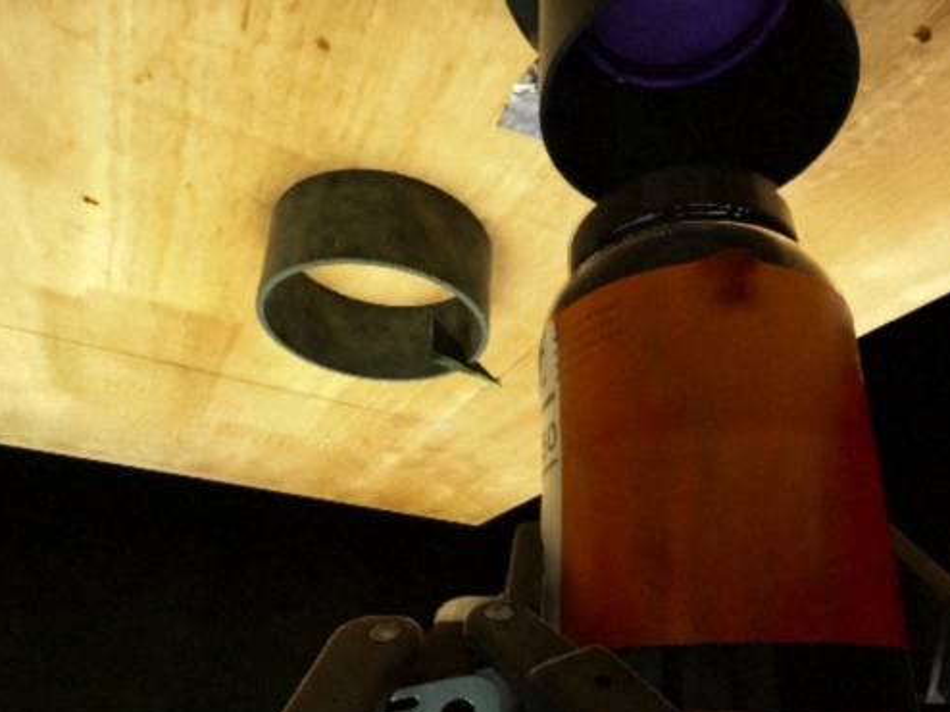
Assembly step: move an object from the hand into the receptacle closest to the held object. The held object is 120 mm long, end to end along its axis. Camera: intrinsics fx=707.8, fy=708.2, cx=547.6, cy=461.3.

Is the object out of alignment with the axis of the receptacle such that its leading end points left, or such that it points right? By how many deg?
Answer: 0°
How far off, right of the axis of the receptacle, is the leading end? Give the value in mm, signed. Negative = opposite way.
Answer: -6.2
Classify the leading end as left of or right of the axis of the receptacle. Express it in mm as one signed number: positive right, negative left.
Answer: -6.2
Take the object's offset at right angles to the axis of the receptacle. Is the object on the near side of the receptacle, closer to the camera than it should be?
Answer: No
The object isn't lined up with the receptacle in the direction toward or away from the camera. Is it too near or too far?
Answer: Too far
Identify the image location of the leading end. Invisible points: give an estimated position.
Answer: (679,247)
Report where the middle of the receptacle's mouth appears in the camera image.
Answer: (693,116)
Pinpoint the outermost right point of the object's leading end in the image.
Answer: (797,229)
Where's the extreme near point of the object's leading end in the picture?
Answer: (670,167)
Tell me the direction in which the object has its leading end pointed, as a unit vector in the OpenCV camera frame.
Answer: [-0.01, -0.94, 0.35]
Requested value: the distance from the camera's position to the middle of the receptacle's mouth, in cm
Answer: 20.6 cm
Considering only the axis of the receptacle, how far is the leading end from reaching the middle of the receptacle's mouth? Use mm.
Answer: 35.4 mm
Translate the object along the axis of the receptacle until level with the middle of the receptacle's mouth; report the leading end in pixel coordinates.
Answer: (671,138)
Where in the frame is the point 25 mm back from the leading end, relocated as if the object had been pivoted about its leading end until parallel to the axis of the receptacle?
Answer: (686,335)
